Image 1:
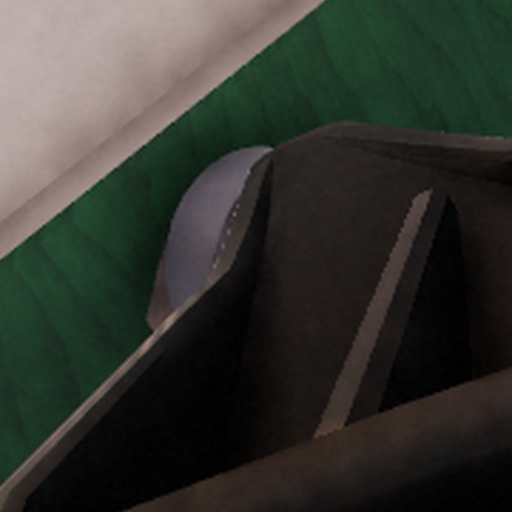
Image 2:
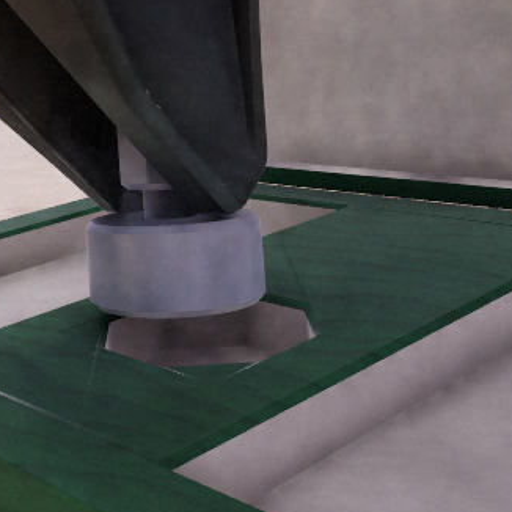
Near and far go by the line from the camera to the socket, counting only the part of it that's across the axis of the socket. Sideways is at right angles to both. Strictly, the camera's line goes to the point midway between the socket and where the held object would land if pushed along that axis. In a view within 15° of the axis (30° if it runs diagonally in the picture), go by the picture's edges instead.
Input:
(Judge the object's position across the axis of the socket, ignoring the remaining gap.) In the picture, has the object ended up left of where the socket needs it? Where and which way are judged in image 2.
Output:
Yes

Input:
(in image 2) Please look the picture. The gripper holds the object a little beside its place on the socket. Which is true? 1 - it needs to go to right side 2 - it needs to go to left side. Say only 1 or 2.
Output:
1

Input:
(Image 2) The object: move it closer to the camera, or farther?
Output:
Closer

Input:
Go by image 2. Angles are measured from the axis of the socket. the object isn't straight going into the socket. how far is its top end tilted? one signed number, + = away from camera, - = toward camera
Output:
+7°
